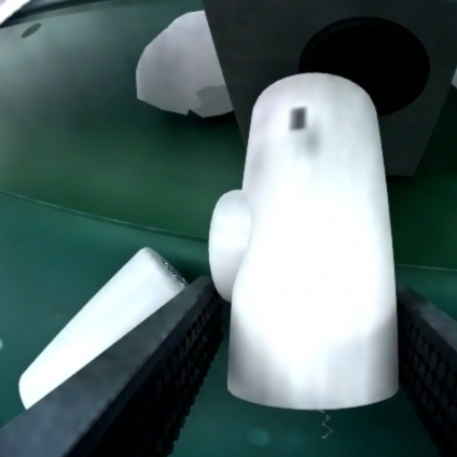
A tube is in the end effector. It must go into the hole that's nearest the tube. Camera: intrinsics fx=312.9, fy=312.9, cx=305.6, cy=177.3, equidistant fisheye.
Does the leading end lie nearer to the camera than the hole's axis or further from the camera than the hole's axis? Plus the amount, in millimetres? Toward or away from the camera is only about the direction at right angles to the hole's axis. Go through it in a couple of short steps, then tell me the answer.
Leading end at (314, 113), hole at (364, 73)
Gap along the axis ≈ 20.2 mm
Pushed straight in, it lands at (318, 78)
Its miss has a component of 6.4 px further from the camera
Scale that way ≈ 1.86 px/mm
Offset = 6.4 / 1.86 = 3.4 mm
So: 3.4 mm further
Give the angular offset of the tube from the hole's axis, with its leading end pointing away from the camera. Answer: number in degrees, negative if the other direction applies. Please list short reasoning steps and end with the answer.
Leading end at (314, 113)
50 mm back along its center line: (314, 246)
If it were straight, that would be at (300, 243)
The difference has a component of 3.2 px further from the camera
At about 1.15 px/mm, that's 3.2 / 1.15 = 2.8 mm
Its rear end leans asin(2.8 / 50) = 3° that way, so its leading end points nearer to the camera
So: -3
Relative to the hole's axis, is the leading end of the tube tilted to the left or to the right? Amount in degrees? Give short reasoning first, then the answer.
Leading end at (314, 113)
50 mm back along its center line: (314, 246)
If it were straight, that would be at (300, 243)
The difference has a component of 13.1 px to the right
At about 3.45 px/mm, that's 13.1 / 3.45 = 3.8 mm
Its rear end leans asin(3.8 / 50) = 4° that way, so its leading end points to the left
So: 4° left
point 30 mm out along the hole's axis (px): (367, 129)
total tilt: 5°
